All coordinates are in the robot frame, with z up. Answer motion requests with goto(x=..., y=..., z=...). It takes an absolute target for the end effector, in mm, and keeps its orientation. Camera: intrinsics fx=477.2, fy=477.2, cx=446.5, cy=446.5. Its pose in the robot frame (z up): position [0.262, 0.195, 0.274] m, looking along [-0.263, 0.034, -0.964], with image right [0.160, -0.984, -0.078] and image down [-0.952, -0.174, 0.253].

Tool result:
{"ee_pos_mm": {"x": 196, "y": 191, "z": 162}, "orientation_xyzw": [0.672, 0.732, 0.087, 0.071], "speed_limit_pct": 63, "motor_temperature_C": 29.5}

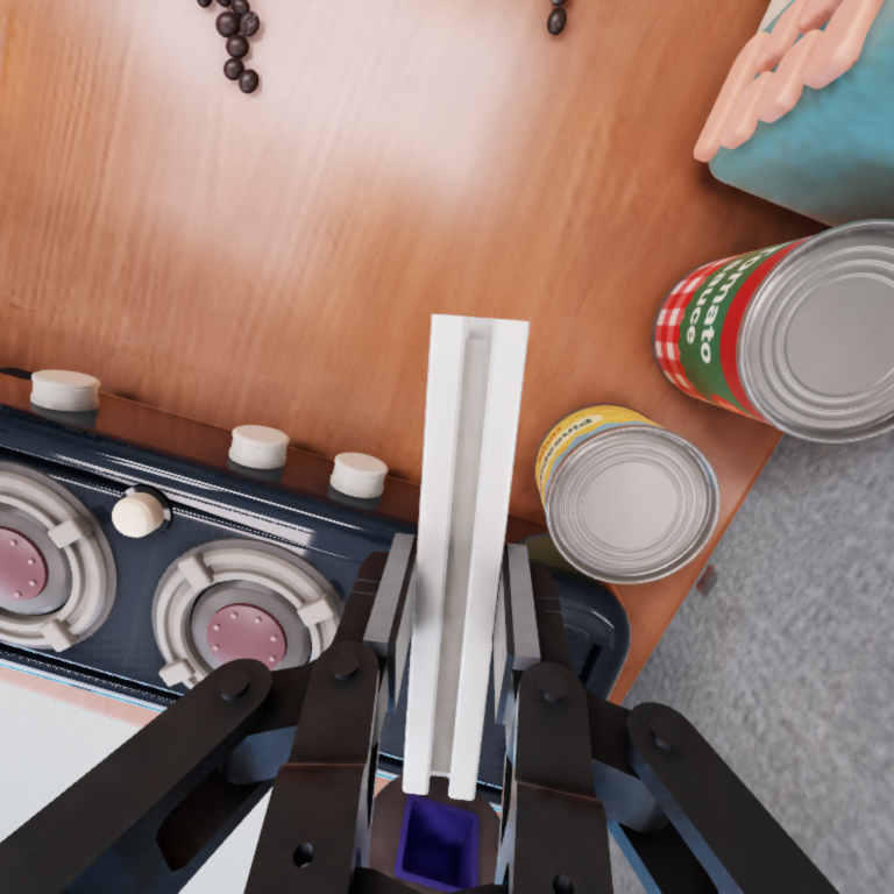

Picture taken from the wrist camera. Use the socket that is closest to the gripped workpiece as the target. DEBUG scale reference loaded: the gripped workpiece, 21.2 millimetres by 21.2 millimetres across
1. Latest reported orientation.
[0.672, 0.732, 0.087, 0.071]
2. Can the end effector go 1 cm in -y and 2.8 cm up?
goto(x=196, y=181, z=190)
